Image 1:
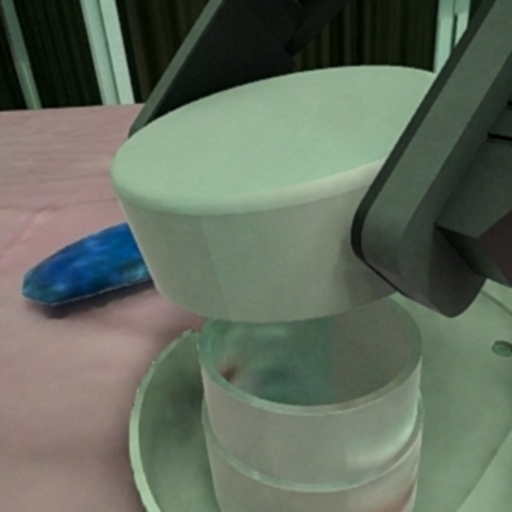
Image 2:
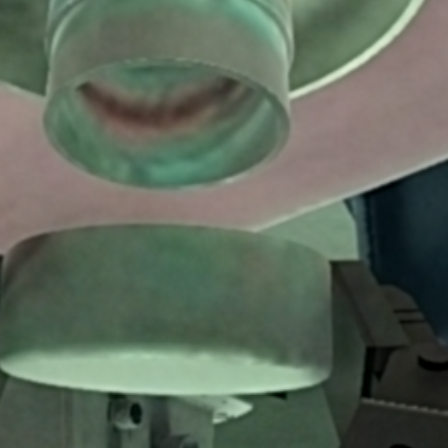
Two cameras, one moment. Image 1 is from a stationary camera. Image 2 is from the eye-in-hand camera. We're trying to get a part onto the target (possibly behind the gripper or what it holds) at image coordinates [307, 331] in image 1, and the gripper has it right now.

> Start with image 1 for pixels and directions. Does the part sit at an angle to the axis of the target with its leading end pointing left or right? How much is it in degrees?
7 degrees right

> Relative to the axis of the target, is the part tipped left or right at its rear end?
left

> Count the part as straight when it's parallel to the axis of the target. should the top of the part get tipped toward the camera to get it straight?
no

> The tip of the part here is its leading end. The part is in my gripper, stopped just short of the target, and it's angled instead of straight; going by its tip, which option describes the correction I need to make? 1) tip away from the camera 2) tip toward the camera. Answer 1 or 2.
2

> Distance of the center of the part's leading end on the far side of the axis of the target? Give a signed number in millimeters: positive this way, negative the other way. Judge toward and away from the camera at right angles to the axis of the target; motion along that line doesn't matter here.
-1.8
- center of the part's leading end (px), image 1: (296, 220)
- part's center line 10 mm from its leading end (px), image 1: (287, 168)
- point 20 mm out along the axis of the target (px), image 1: (303, 244)
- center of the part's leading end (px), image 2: (166, 268)
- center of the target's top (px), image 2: (166, 133)
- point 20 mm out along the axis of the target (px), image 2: (163, 232)
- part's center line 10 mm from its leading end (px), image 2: (165, 326)
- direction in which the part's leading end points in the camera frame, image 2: [0.03, -0.91, 0.41]
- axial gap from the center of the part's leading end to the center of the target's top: 25.9 mm
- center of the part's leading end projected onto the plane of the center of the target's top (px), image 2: (170, 138)
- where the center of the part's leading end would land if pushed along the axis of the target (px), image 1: (302, 336)

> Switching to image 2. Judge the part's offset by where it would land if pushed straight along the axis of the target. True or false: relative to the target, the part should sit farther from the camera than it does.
False

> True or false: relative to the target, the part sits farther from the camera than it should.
True
